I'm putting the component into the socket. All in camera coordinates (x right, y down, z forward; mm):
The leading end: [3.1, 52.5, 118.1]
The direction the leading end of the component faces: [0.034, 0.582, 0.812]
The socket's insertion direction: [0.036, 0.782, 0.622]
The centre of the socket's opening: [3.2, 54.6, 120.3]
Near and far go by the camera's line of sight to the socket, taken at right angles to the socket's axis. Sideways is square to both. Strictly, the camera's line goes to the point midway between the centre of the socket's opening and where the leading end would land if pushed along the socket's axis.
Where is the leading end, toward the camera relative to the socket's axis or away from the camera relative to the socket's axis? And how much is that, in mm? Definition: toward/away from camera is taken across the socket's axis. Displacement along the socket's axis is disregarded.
0 mm

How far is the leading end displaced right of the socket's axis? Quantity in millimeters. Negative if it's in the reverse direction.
0

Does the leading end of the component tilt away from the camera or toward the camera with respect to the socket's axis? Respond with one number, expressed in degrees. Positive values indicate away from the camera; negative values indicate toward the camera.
16
